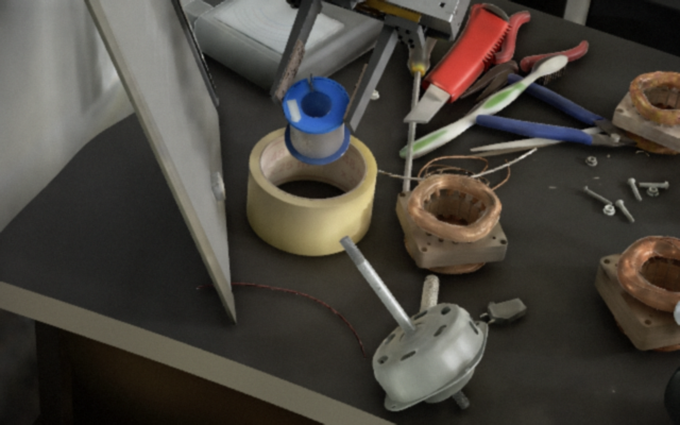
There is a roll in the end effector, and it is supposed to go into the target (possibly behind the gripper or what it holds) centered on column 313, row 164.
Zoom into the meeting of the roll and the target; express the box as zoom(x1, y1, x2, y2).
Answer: zoom(200, 50, 390, 240)
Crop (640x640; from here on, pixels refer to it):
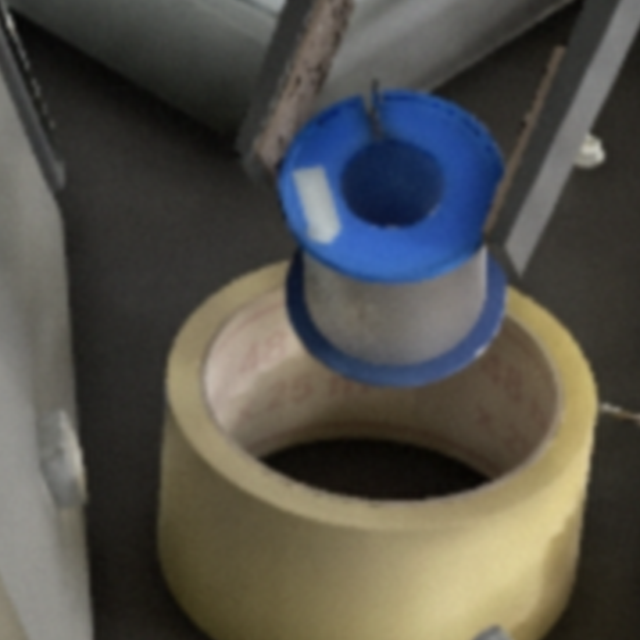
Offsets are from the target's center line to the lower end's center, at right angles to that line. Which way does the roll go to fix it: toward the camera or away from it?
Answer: Toward the camera, 5.1 mm.
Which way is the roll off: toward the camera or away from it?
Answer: Away from the camera, 5.1 mm.
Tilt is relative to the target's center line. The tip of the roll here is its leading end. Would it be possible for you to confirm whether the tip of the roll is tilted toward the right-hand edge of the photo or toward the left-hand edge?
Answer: It is tilted toward the right-hand edge.
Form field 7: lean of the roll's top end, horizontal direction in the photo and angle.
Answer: Left, 4°
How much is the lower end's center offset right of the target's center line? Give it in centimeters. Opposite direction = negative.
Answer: 0.09
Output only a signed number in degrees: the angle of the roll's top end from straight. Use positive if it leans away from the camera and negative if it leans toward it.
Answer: -19
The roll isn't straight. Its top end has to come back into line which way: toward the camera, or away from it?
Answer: away
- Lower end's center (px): [395, 294]
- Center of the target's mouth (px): [382, 385]
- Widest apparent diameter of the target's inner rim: 352 px
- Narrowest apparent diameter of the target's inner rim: 224 px
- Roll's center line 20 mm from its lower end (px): [394, 245]
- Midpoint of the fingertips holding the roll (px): [379, 209]
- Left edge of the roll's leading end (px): [285, 287]
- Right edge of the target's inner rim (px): [558, 403]
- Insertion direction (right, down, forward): [-0.09, 0.75, 0.66]
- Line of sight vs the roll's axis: 33°
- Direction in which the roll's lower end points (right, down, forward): [0.00, 0.50, 0.86]
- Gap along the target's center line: 2.26 cm
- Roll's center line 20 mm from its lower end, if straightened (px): [402, 224]
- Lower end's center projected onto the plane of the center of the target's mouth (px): [387, 372]
